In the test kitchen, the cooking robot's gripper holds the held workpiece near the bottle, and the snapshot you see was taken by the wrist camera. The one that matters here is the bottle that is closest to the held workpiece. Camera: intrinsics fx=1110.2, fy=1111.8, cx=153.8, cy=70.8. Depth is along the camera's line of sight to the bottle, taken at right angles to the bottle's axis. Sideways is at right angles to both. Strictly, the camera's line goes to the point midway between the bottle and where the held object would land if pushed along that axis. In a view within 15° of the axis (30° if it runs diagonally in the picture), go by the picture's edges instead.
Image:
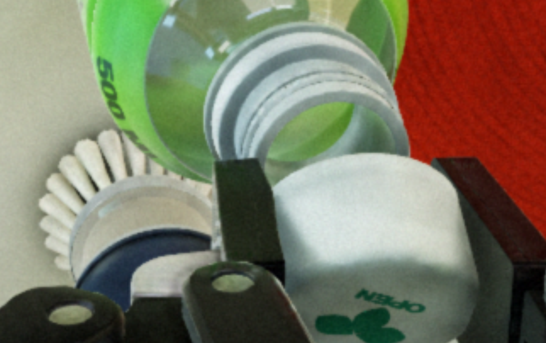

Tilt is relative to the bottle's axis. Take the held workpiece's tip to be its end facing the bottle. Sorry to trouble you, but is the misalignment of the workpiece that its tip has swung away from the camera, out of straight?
No
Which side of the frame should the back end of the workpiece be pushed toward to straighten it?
Right
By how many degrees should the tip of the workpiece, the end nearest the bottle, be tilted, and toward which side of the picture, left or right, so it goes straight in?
17° to the left
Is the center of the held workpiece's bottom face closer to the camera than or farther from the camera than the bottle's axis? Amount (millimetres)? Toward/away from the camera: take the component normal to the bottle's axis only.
2 mm farther
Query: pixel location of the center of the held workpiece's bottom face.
(354, 214)
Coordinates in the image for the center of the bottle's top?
(331, 164)
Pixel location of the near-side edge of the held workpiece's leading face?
(310, 159)
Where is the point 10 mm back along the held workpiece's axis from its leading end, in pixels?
(365, 272)
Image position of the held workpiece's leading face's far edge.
(394, 262)
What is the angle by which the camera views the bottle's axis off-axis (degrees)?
33
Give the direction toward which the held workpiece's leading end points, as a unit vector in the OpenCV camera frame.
[-0.02, -0.72, 0.69]
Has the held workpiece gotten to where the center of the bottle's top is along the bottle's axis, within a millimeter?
No
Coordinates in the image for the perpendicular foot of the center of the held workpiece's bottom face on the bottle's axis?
(354, 201)
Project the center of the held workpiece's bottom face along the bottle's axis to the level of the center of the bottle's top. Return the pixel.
(332, 176)
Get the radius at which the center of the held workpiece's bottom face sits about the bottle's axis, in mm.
2
